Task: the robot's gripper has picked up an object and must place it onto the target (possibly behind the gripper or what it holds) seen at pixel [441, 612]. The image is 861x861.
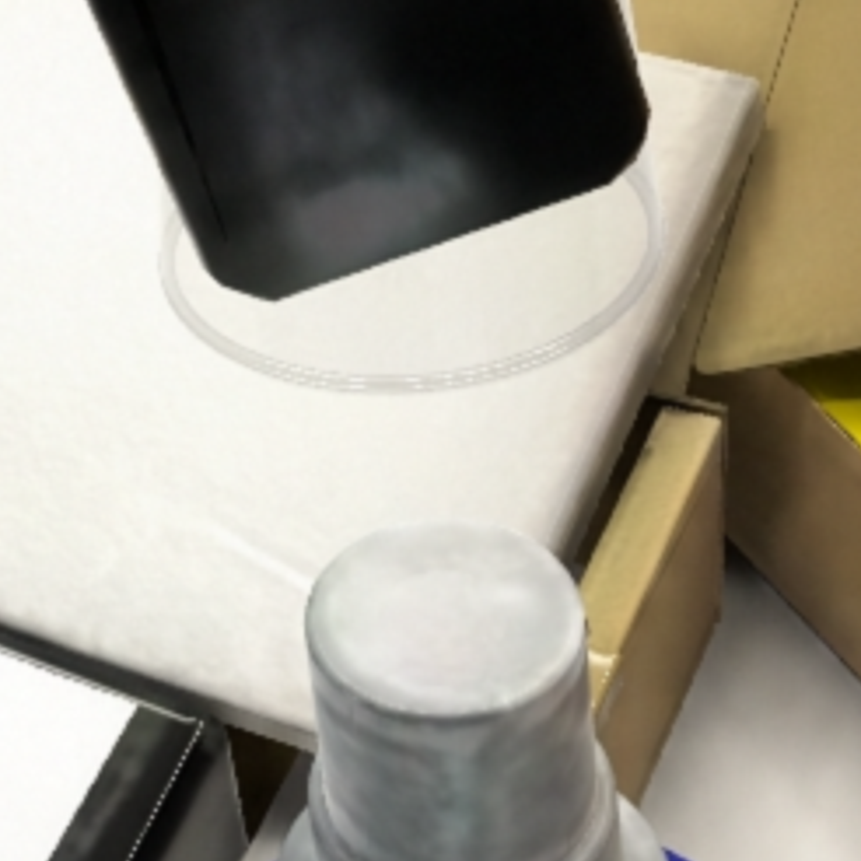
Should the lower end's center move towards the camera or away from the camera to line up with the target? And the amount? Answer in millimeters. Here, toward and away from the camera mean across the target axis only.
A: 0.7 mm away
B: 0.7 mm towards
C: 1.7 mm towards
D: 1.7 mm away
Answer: D
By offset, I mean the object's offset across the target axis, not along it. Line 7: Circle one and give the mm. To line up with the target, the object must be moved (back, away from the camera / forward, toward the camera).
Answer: Back, away from the camera, 1.7 mm
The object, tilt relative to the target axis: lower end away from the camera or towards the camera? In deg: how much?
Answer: towards, 6.4°
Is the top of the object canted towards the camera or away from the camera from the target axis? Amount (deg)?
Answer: away, 6.4°
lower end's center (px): (406, 244)
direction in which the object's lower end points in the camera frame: [0.20, 0.81, 0.55]
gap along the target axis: 32.9 mm
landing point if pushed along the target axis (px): (441, 632)
